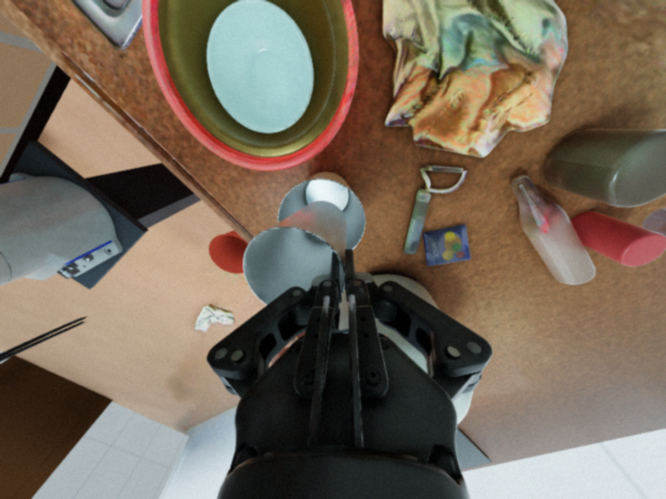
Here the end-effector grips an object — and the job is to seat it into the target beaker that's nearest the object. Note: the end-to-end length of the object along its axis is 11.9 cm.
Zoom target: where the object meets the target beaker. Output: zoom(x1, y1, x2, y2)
zoom(240, 140, 410, 310)
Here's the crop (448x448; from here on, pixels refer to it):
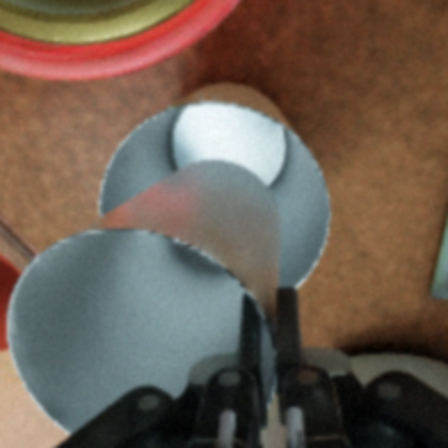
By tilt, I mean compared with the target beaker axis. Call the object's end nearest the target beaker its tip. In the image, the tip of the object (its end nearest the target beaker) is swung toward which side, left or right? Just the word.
right
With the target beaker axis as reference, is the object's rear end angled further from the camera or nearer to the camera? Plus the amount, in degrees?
nearer, 1 degree
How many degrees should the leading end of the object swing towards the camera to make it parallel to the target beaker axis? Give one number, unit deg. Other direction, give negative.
1
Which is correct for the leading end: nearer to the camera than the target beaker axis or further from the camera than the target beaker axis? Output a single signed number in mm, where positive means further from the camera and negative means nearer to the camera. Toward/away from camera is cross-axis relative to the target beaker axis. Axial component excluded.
-5
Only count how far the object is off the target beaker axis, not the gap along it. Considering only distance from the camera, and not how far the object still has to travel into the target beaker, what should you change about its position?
Move it farther from the camera
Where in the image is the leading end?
(218, 219)
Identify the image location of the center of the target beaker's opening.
(214, 219)
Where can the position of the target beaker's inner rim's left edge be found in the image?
(101, 199)
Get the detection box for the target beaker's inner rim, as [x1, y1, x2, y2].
[101, 103, 327, 315]
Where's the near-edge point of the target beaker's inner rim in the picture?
(234, 105)
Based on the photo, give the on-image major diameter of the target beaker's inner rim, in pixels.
227 px
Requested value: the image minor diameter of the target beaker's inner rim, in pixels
210 px
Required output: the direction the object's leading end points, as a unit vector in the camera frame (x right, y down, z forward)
[0.15, -0.44, 0.89]
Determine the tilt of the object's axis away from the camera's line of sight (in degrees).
23 degrees
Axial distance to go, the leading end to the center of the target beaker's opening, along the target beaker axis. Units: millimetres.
Hard to tell at this size: roughly 5 to 35 mm. A closer look would help.
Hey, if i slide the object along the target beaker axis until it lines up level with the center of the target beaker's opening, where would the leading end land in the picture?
(220, 211)
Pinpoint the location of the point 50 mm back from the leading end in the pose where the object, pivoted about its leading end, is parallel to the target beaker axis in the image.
(210, 268)
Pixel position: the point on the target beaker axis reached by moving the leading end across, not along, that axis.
(212, 228)
